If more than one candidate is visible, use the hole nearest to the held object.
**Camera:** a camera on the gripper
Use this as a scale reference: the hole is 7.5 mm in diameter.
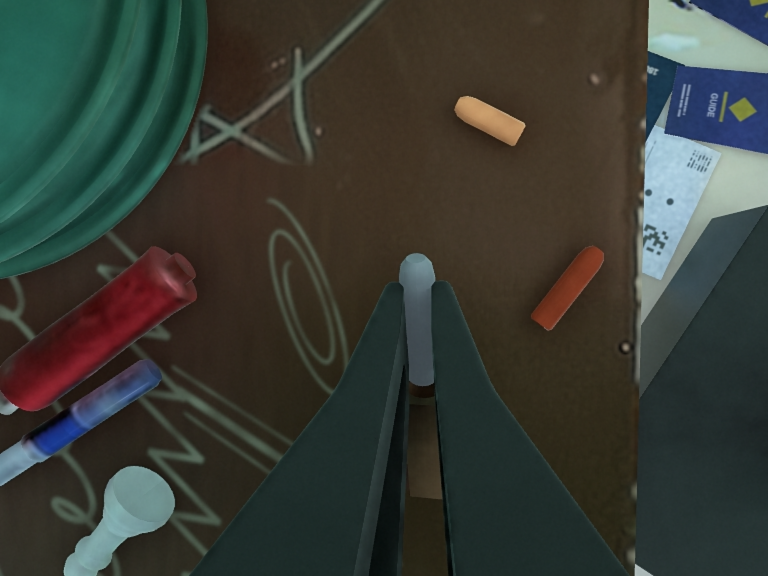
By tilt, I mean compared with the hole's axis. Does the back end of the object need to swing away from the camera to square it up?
Yes
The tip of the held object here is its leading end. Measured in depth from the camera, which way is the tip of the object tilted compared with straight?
Away from the camera
